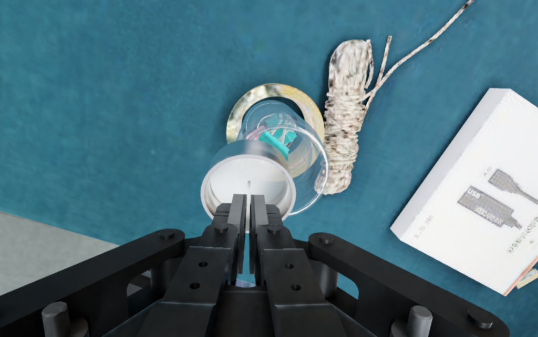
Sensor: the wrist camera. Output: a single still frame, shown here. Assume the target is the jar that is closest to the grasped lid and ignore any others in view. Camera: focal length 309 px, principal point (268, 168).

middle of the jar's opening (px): (281, 172)
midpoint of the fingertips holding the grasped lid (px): (247, 217)
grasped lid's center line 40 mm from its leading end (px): (247, 219)
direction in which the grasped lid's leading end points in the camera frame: [-0.04, -0.50, 0.86]
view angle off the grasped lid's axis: 32 degrees
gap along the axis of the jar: 8.2 mm
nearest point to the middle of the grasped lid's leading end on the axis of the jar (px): (282, 176)
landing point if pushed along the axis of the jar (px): (249, 171)
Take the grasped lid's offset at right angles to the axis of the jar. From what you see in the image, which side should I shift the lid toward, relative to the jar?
The right
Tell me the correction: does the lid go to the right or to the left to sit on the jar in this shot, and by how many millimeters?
To the right, 19.4 millimeters
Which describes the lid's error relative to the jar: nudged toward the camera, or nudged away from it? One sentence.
It's nudged toward the camera.
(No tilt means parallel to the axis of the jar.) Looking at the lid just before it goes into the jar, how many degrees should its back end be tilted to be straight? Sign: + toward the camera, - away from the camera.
+14°
